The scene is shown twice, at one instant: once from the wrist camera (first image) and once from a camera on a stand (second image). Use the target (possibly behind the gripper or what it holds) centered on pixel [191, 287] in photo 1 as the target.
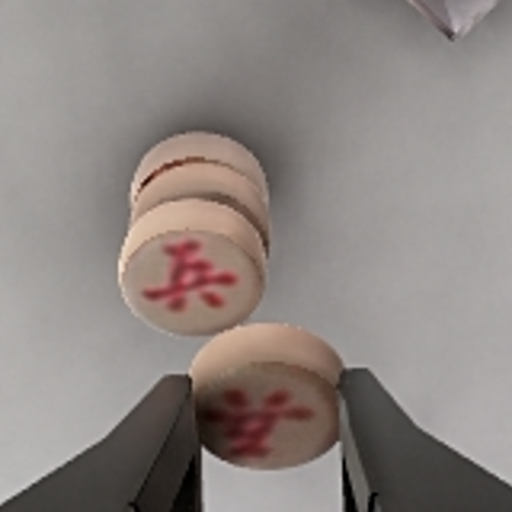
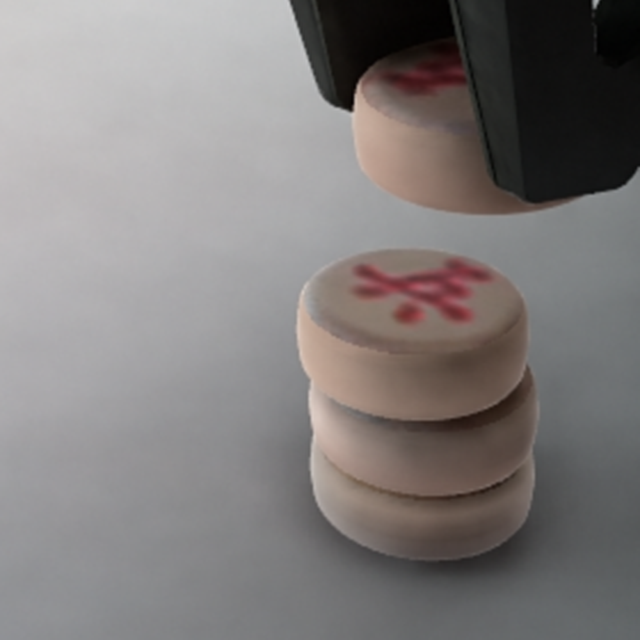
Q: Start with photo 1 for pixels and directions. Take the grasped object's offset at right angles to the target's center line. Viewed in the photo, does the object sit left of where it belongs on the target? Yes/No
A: No
